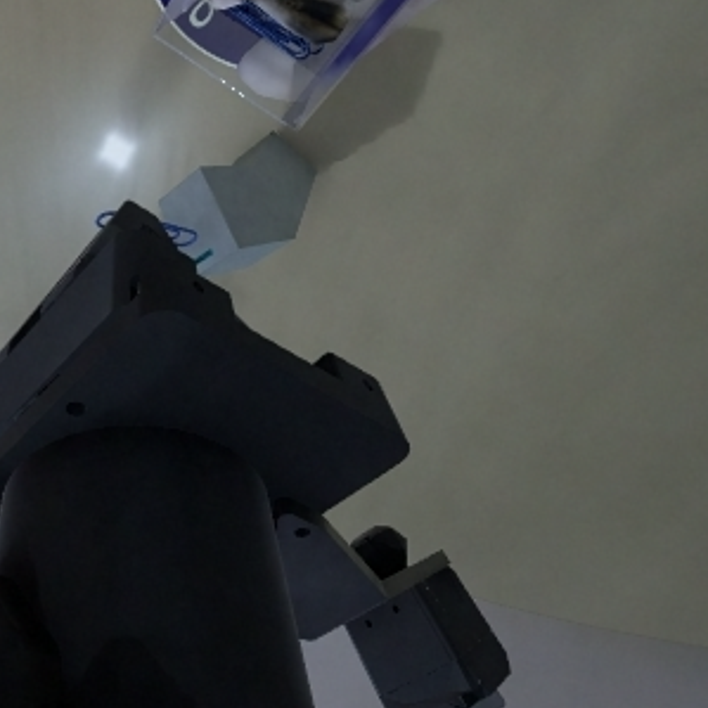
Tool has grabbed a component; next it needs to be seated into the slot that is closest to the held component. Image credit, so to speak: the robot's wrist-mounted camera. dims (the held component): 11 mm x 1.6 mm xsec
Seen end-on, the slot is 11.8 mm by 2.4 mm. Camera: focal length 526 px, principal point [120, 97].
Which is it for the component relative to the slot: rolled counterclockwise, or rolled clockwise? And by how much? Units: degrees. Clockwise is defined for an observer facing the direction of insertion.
Unclear from this view: probably between 3 deg counterclockwise and 32 deg counterclockwise. I'd look again from closer, or from another side.
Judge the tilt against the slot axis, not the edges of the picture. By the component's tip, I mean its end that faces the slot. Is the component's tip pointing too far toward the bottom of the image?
Yes
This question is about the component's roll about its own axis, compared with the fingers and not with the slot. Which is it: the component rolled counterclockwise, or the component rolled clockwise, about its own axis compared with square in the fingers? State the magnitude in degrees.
Hard to tell from this view: probably between 17 deg clockwise and 12 deg counterclockwise. I'd look again from closer, or from another side.
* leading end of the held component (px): [194, 241]
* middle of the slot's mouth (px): [203, 257]
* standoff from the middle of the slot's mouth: 3 mm
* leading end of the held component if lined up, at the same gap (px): [198, 257]
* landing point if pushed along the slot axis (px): [199, 240]
